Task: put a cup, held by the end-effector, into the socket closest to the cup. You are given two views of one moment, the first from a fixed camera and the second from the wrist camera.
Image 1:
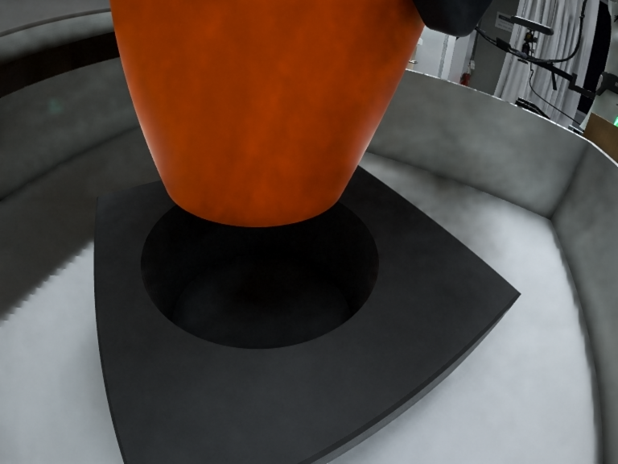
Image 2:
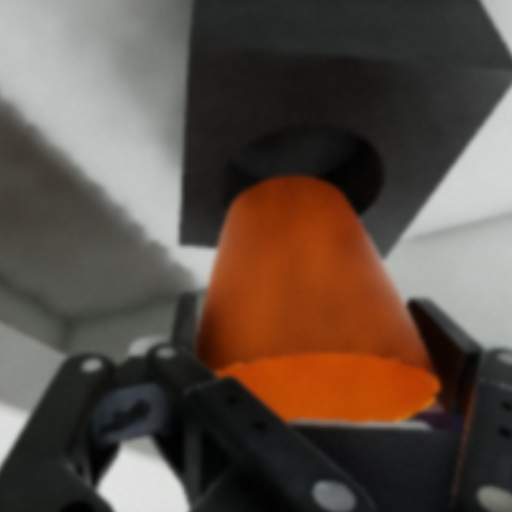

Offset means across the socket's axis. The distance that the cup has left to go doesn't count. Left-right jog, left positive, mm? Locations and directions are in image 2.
-7 mm
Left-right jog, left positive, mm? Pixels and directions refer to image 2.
-7 mm
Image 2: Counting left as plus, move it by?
-7 mm
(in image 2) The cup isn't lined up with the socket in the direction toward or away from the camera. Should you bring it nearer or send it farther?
Farther
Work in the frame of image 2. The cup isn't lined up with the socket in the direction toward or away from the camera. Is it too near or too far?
Too near
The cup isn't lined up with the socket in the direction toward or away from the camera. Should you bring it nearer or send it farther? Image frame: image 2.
Farther
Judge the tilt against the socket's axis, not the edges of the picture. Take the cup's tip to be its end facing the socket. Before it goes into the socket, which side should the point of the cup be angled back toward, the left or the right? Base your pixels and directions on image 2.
It should be angled back toward the right.
